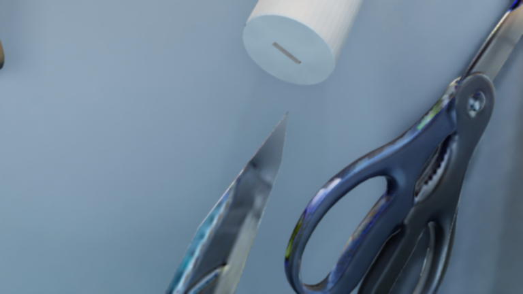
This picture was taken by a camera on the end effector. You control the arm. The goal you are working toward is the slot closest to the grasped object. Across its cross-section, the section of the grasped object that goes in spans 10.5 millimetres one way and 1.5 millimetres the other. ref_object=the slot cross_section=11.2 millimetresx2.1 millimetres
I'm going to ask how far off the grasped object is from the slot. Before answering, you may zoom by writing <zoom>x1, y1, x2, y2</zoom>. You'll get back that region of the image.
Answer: <zoom>170, 0, 400, 230</zoom>
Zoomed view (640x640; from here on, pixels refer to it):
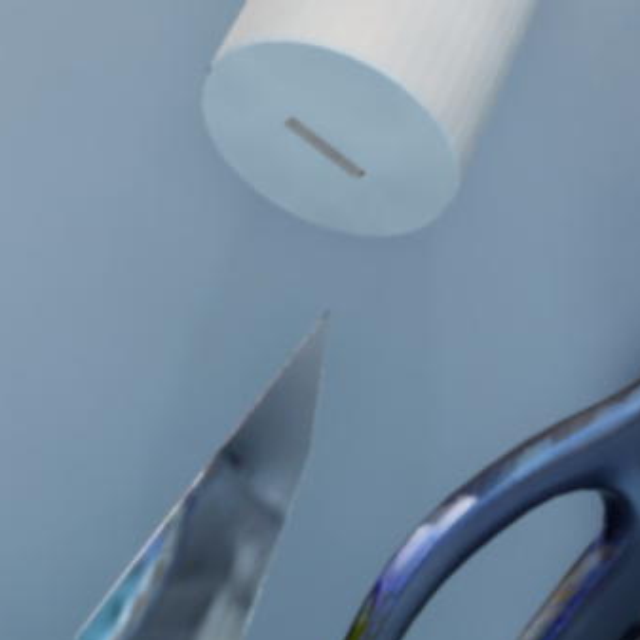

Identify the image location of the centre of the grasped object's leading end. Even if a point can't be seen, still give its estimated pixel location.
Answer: (328,309)

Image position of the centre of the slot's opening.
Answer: (324,148)

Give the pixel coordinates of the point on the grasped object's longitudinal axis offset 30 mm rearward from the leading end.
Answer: (225,542)

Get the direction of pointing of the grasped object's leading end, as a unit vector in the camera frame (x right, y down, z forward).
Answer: [0.40, -0.87, 0.28]

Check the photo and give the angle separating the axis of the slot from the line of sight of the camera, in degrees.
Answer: 54 degrees

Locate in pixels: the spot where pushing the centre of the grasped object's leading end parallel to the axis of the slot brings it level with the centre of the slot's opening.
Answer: (377,203)

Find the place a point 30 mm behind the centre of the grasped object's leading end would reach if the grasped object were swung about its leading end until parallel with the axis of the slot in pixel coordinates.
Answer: (223,537)

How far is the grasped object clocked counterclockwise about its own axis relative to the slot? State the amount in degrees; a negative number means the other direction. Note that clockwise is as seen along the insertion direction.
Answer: 9

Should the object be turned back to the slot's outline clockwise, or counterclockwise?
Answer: clockwise

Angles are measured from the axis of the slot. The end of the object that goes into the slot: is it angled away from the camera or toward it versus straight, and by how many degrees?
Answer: Toward the camera, 4°

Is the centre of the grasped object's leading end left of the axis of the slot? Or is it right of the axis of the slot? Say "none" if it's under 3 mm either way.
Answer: Right

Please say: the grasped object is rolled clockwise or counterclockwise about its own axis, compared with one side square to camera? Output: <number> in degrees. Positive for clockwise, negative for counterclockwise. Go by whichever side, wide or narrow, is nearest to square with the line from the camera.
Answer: 12

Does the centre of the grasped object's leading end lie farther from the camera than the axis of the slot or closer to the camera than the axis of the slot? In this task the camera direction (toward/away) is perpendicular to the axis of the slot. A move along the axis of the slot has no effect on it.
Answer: Farther

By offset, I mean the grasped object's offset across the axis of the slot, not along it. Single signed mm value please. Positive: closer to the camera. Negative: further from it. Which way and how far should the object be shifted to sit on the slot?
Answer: 5.3
